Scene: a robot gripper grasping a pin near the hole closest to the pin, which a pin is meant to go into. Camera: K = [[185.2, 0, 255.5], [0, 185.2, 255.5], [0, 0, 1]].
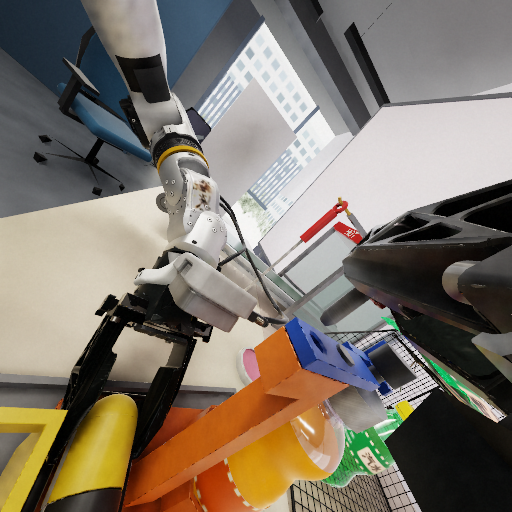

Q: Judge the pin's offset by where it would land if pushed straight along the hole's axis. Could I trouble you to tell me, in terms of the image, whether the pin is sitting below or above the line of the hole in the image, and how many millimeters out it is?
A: Above, 5.0 mm
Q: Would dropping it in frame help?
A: Yes
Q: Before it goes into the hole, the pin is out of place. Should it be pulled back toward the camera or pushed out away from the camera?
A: Pulled back
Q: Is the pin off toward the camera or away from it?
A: away
